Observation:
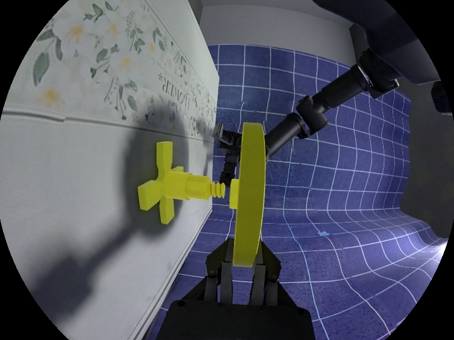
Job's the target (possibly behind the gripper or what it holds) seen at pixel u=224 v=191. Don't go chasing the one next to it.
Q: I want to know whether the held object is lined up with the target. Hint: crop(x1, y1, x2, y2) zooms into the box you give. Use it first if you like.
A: crop(190, 130, 290, 230)
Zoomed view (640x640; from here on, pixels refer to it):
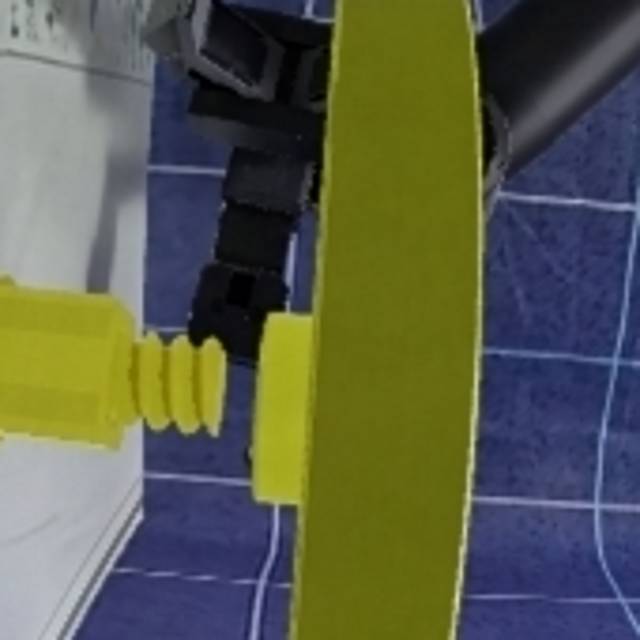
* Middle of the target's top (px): (219, 392)
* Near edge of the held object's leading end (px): (254, 406)
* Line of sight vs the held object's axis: 86 degrees
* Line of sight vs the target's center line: 85 degrees
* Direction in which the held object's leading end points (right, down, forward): [-0.99, -0.06, 0.11]

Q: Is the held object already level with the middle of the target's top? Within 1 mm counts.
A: No
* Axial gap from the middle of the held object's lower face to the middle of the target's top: 10 mm
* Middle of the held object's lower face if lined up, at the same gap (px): (264, 397)
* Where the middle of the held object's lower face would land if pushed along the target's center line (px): (216, 402)
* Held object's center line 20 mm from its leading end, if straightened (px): (354, 415)
